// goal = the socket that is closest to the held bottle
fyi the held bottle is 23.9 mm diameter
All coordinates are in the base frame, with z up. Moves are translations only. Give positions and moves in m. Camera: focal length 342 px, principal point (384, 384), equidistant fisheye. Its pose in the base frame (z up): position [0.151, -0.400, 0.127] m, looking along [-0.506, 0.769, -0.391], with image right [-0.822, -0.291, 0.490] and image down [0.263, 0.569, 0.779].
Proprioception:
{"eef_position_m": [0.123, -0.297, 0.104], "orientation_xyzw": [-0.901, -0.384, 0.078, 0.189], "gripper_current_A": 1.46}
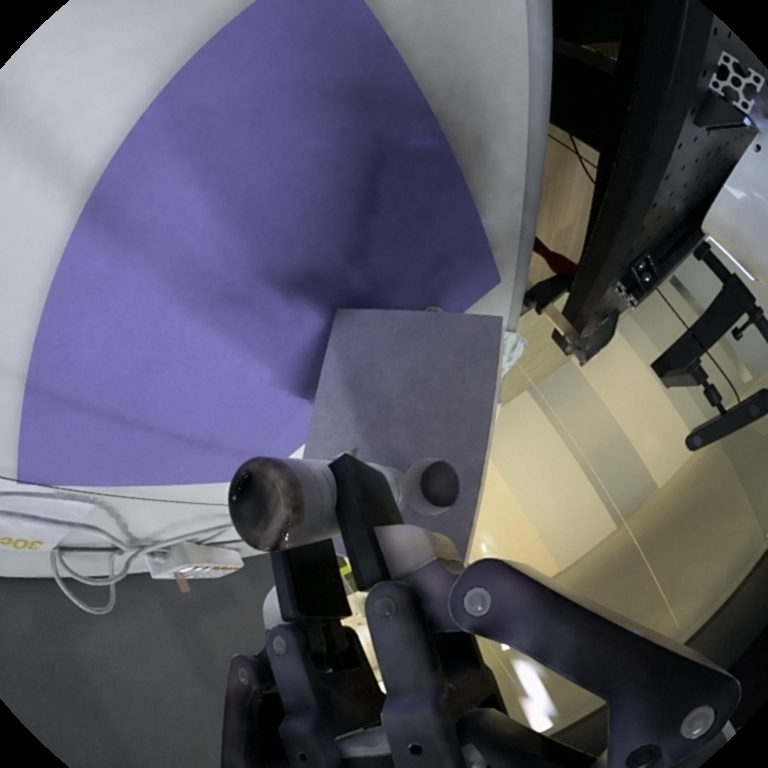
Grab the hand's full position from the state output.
[0.123, -0.297, 0.104]
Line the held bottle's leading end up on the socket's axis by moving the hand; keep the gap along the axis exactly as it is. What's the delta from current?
[-0.010, -0.009, 0.007]
